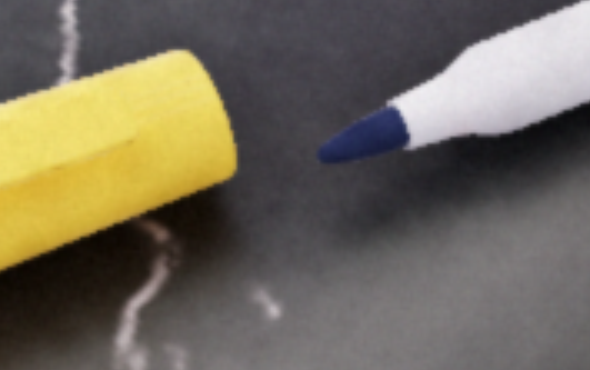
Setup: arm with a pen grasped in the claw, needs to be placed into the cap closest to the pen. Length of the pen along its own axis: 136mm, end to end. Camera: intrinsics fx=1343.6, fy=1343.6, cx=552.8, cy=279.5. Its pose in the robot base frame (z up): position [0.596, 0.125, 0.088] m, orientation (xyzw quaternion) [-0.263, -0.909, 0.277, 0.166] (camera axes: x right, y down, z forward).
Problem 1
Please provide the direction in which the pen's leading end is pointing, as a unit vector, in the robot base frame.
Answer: [1.00, 0.02, 0.01]

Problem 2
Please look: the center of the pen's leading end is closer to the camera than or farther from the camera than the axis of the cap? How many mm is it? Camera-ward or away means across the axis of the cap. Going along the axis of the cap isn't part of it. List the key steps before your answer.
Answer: Leading end at (317, 158), cap at (205, 114)
Gap along the axis ≈ 5.7 mm
Pushed straight in, it lands at (252, 183)
Its miss has a component of 17.6 px closer to the camera
Scale that way ≈ 3.67 px/mm
Offset = 17.6 / 3.67 = 4.8 mm
So: Closer, 4.8 mm

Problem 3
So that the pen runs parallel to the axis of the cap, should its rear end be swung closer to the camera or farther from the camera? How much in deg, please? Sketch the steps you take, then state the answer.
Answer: Leading end at (317, 158)
20 mm back along its center line: (520, 77)
If it were straight, that would be at (522, 78)
The difference has a component of 1.6 px farther from the camera
At about 5.61 px/mm, that's 1.6 / 5.61 = 0.3 mm
Its rear end leans asin(0.3 / 20) = 1° that way, so its leading end points closer to the camera
So: Closer, 1°

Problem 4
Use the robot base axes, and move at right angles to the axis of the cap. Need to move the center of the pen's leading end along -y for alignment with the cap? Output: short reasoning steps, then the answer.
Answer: Move down in the image ≈ -6.3 mm, along [0.00, 0.78, -0.63]
Move farther from the camera ≈ 4.8 mm, along [0.00, -0.63, -0.78]
y: -6.3 × 0.78 + 4.8 × -0.63 = -7.9 mm
So: Yes

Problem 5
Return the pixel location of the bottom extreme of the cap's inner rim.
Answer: (227, 168)
